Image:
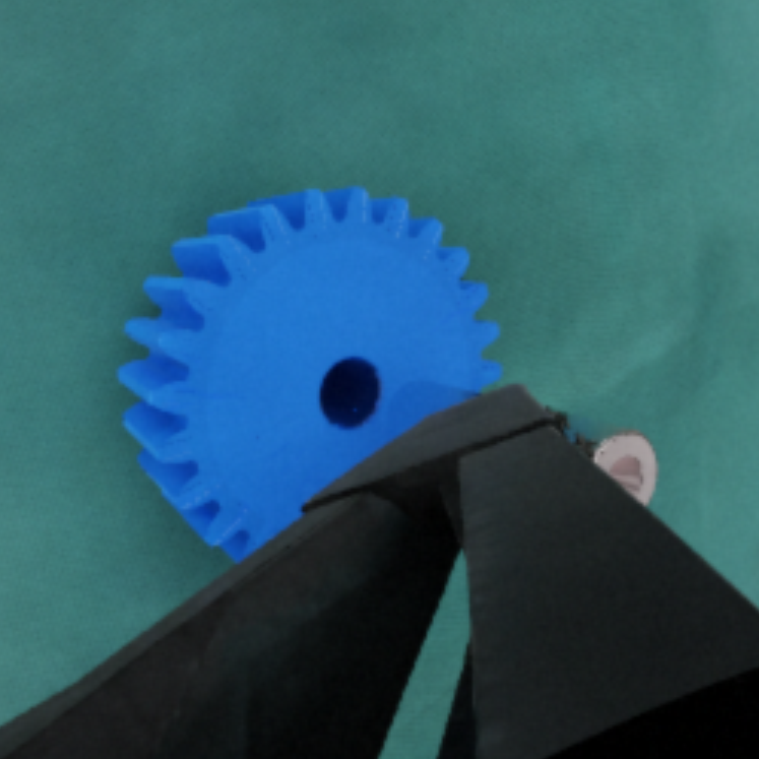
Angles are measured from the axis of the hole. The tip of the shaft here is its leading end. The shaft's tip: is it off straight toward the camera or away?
Away, by 8°.

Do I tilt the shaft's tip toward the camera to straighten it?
Yes.

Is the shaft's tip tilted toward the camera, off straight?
No.
